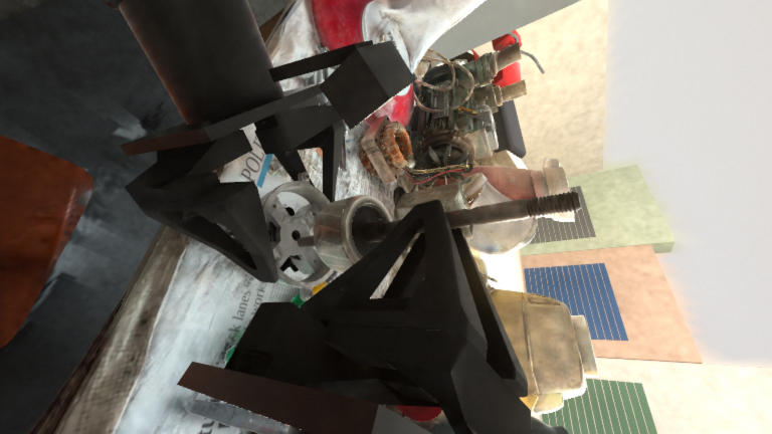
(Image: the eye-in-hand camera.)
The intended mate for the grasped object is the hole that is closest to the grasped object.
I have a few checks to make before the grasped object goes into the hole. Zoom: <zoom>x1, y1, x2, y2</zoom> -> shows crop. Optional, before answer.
<zoom>240, 180, 350, 290</zoom>
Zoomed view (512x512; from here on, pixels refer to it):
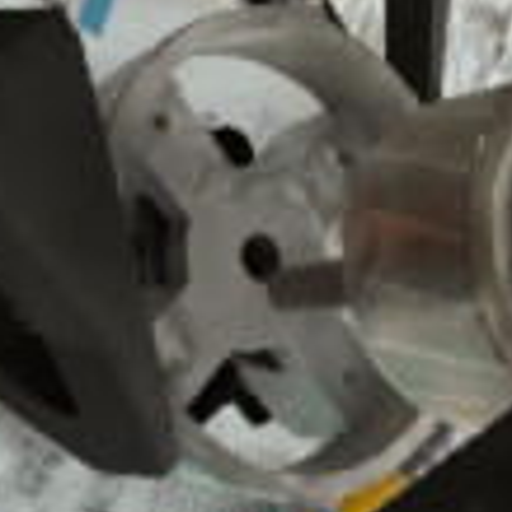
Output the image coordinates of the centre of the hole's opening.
[261, 257]
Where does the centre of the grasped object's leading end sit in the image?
[288, 290]
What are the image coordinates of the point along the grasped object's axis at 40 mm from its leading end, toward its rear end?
[464, 264]
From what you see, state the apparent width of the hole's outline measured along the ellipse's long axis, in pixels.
49 px
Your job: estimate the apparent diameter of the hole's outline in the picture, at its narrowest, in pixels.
38 px
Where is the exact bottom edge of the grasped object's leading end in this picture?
[292, 315]
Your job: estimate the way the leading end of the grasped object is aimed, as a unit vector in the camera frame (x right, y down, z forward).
[-0.78, 0.15, 0.60]
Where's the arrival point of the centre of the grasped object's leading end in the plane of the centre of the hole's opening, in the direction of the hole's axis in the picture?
[236, 299]
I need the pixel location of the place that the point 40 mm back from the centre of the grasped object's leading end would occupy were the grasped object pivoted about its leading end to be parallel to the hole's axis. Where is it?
[491, 255]
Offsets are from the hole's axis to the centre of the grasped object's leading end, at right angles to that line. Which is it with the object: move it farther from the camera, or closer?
Move it farther from the camera, 6.6 mm.
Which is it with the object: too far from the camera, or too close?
Too close to the camera, 6.6 mm.
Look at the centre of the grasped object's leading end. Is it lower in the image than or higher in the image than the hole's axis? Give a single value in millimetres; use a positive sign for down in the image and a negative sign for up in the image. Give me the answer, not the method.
6.0
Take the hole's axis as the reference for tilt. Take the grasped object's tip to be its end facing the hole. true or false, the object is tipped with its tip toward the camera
false
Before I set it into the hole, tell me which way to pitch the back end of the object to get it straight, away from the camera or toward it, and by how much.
Away from the camera by 8.2°
